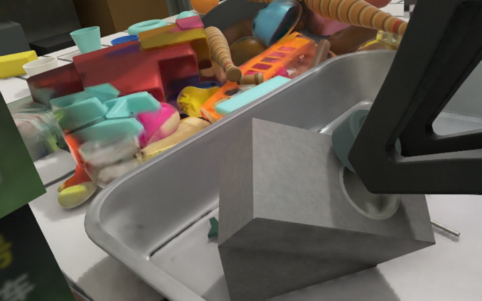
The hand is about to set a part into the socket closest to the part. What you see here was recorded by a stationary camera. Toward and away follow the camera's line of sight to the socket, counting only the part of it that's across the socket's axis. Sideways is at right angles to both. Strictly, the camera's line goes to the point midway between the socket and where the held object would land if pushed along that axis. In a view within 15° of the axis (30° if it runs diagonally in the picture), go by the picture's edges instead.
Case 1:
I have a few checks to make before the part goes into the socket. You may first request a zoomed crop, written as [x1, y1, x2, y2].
[250, 30, 480, 260]
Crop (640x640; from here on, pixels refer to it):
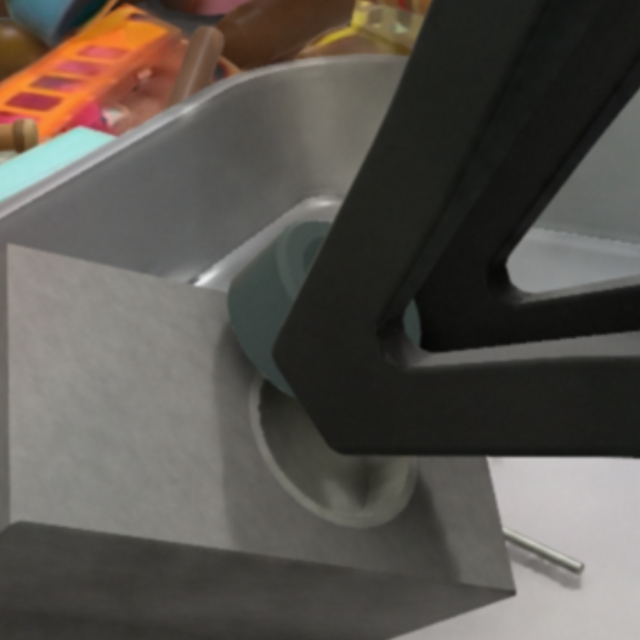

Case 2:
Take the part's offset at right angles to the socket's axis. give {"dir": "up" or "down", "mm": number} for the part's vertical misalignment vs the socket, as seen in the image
{"dir": "up", "mm": 12.3}

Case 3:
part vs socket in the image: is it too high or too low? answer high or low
high

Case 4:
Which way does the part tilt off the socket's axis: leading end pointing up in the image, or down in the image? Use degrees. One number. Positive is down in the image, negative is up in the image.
+3

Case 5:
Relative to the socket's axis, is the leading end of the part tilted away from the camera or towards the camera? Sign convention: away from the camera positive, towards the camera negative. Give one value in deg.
-8

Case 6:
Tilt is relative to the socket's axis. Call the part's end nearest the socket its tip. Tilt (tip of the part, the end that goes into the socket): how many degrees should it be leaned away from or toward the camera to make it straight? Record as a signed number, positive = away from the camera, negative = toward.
8°

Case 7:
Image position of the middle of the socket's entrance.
(335, 431)

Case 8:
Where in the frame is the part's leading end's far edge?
(336, 312)

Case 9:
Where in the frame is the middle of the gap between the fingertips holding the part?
(353, 373)

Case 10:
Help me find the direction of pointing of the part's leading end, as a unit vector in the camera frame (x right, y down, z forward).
[-0.45, 0.54, 0.72]

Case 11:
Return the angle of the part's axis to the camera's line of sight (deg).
55

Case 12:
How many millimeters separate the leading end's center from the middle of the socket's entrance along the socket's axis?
2.7 mm

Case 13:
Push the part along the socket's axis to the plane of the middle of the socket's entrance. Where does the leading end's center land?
(281, 346)

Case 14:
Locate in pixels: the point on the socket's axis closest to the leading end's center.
(349, 422)

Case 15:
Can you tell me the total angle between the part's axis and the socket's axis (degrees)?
9
